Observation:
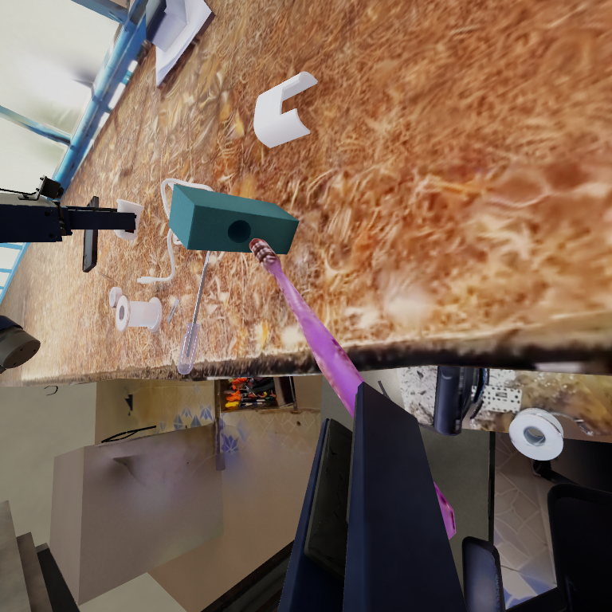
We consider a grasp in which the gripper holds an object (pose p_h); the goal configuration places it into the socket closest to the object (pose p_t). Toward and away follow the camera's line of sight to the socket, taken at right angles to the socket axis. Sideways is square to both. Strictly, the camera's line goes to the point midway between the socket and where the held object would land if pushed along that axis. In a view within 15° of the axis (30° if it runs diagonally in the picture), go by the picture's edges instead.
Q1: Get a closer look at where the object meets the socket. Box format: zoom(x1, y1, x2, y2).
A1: zoom(230, 180, 350, 300)
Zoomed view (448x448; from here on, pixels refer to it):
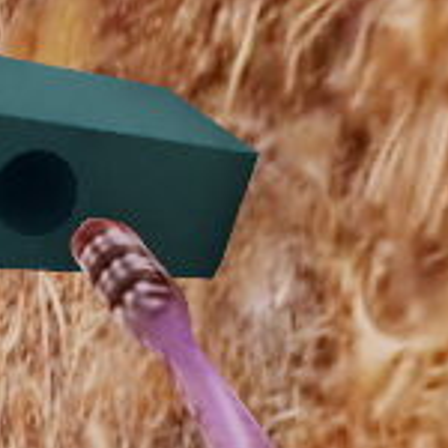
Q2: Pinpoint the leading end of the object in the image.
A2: (96,232)
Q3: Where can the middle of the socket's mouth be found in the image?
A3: (35,195)
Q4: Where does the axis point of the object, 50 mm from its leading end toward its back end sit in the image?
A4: (205,395)
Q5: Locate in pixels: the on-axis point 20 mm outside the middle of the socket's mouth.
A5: (85,241)
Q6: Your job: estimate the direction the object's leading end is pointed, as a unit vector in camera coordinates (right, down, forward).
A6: [-0.46, -0.66, 0.60]
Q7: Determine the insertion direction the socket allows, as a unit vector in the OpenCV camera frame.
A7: [-0.59, -0.57, 0.57]
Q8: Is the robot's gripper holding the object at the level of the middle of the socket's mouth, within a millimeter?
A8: No
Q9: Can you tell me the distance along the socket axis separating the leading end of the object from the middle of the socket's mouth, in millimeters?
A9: 16.5 mm
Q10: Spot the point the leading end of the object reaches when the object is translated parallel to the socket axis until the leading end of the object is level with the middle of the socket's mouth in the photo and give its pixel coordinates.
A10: (55,195)
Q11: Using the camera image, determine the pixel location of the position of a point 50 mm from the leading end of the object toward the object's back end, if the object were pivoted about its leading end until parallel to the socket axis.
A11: (247,368)
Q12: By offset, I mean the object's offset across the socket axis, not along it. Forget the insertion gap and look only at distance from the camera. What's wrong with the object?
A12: Too far from the camera.
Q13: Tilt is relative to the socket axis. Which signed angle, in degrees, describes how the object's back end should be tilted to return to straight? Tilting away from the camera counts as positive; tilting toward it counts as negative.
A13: +3°
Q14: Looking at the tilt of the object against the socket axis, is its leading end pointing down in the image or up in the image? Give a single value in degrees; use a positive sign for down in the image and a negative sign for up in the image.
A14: -9
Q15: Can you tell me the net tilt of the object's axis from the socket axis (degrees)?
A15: 10 degrees
